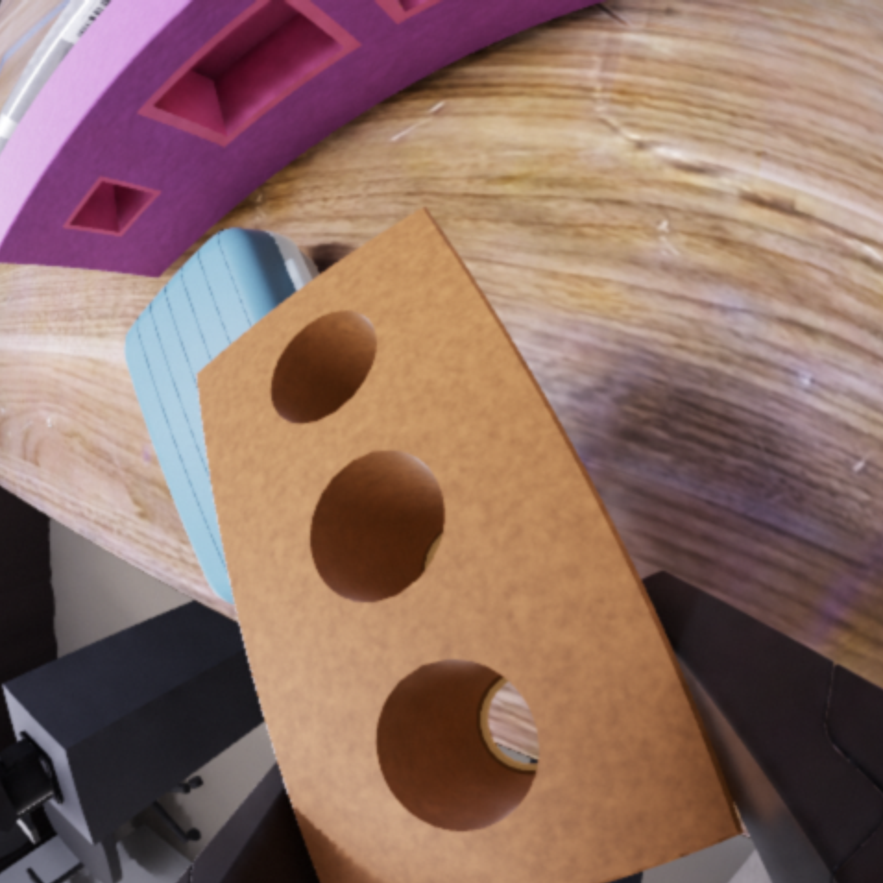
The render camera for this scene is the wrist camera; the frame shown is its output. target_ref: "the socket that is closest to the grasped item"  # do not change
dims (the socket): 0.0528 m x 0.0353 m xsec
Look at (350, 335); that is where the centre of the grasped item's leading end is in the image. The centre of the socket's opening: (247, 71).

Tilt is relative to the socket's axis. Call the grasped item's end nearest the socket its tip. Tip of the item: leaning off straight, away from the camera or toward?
Away

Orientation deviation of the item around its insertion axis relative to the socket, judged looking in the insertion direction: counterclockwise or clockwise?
clockwise

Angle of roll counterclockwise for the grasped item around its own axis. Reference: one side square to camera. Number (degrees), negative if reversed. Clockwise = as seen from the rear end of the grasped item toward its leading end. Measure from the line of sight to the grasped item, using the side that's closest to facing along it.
+19.3

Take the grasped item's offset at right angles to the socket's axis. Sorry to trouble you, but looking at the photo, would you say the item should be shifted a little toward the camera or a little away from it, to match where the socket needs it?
away

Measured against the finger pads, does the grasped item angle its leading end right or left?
Left
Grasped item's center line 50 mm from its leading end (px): (434, 558)
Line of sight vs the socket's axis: 39.2°
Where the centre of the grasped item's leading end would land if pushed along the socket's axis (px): (241, 14)
